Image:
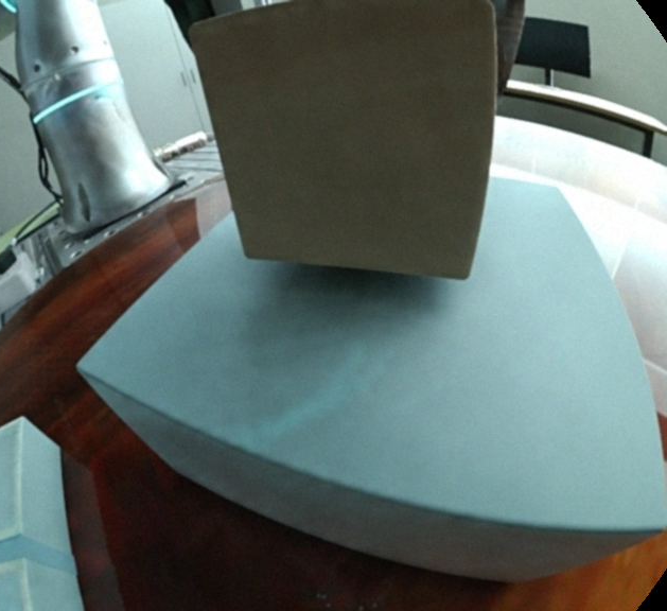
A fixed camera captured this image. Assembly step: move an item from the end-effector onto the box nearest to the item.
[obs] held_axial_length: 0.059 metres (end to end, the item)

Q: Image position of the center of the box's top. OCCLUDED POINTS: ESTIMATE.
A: (397, 243)

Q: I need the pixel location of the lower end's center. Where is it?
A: (365, 215)

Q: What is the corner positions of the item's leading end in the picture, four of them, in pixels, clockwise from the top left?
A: (300, 178), (448, 186), (469, 284), (243, 261)

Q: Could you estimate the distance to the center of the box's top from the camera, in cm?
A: 10.4 cm

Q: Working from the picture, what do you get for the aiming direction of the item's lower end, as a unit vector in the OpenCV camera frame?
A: [0.18, 0.73, 0.66]

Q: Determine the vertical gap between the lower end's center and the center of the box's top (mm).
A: 8.2

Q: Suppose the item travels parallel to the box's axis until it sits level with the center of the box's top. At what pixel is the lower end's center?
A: (367, 238)

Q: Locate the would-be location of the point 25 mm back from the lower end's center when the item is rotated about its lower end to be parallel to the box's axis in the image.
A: (356, 134)

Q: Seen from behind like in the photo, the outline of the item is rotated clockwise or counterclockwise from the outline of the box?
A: counterclockwise

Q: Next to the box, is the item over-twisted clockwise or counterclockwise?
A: counterclockwise

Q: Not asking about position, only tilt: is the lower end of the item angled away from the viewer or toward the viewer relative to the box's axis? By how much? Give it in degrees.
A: 1 degree away

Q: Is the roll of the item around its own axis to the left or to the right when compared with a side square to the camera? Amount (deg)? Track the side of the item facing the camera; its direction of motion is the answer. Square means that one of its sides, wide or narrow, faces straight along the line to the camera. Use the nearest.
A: 7 degrees left

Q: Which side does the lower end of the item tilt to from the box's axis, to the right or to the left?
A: left

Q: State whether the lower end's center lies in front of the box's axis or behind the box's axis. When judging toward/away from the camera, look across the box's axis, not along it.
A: behind

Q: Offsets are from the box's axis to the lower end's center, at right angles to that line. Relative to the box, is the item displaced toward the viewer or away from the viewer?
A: Away from the viewer
